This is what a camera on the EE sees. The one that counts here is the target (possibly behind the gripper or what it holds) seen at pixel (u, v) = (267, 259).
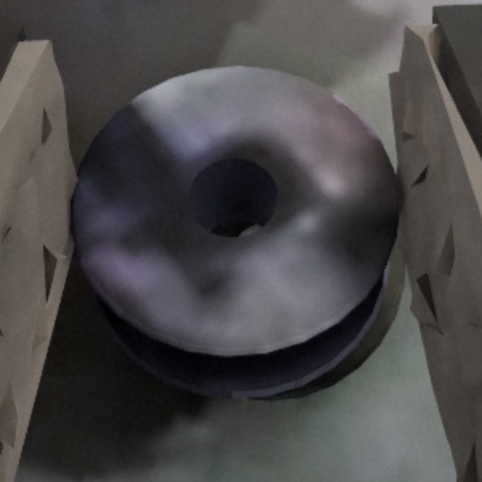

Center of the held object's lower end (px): (238, 256)
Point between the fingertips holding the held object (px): (231, 131)
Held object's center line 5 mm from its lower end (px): (235, 224)
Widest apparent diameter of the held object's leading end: 297 px
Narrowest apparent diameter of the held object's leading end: 267 px
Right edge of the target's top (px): (407, 259)
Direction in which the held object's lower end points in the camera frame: [0.06, 0.50, 0.86]
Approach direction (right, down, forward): [0.05, 0.20, 0.98]

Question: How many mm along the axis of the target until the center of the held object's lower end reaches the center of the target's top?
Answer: Hard to tell from nearly end-on: probably 0 to 9 mm. A side view would help.
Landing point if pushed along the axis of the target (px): (240, 266)
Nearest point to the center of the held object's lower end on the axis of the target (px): (267, 249)

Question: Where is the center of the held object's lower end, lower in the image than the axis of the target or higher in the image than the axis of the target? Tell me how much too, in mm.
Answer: Lower, 1 mm

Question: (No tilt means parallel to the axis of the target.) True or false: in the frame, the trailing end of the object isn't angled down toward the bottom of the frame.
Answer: True

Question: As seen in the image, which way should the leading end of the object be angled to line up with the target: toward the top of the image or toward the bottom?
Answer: top

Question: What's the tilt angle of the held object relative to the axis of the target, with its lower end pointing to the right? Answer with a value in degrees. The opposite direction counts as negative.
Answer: +1
